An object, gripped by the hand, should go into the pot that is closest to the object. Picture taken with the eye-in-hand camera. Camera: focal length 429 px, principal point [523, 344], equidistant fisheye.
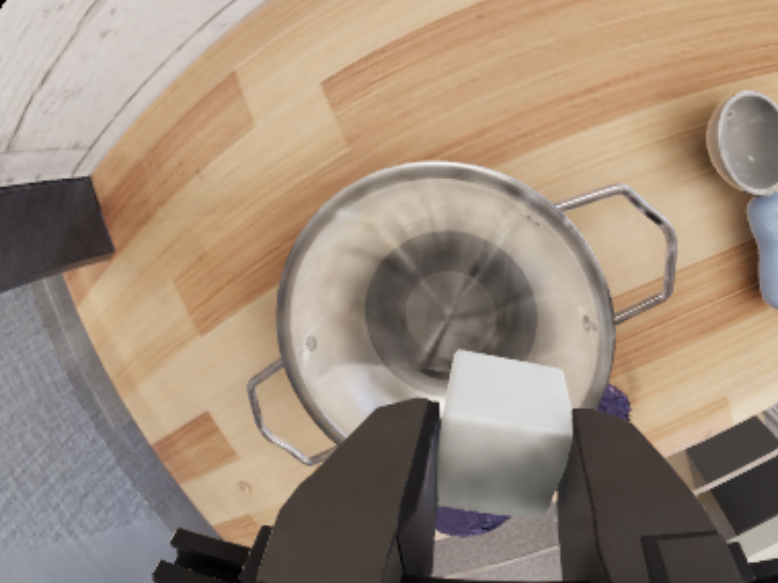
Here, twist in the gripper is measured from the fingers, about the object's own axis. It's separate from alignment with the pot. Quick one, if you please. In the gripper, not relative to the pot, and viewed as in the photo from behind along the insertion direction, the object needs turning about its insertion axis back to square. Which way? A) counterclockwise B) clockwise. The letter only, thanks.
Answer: A
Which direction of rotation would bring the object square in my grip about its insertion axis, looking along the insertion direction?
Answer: Counterclockwise
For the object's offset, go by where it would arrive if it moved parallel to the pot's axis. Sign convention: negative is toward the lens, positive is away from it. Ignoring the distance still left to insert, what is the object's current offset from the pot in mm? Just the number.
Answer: 1.5
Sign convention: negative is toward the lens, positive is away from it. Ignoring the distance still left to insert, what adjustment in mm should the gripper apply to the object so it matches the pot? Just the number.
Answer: -1.5
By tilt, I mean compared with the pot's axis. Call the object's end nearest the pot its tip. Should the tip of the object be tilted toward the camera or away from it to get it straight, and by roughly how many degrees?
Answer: Away from the camera, 7°
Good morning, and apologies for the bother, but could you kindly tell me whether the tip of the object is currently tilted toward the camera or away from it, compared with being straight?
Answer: Toward
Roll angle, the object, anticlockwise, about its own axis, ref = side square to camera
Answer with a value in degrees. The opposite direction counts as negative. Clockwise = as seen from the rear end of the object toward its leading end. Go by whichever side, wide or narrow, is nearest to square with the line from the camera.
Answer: -11
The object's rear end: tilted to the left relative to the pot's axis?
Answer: No
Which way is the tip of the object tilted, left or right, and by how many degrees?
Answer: Left, 3 degrees
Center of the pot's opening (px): [435, 345]
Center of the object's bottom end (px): [499, 401]
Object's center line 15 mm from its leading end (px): [499, 443]
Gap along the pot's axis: 19.9 mm
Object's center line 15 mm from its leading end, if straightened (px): [497, 436]
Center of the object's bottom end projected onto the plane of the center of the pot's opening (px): [501, 367]
